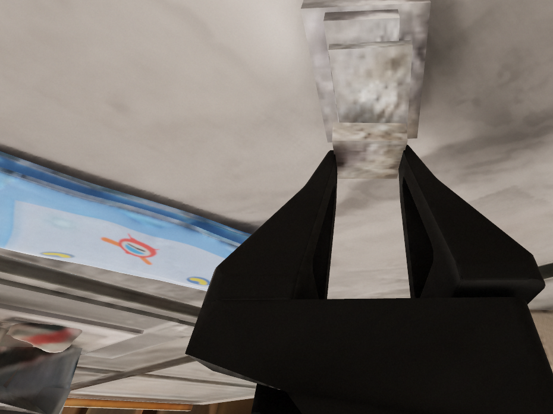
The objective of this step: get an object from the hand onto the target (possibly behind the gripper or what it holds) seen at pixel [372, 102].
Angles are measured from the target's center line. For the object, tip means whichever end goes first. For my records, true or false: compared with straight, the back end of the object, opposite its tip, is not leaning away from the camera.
False
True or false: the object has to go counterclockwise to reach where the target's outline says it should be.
True.
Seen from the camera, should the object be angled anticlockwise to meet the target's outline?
Yes
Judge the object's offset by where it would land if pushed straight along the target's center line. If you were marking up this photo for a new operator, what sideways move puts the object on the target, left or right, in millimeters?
Right, 2.7 mm
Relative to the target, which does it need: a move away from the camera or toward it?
toward
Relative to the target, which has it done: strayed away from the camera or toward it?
away
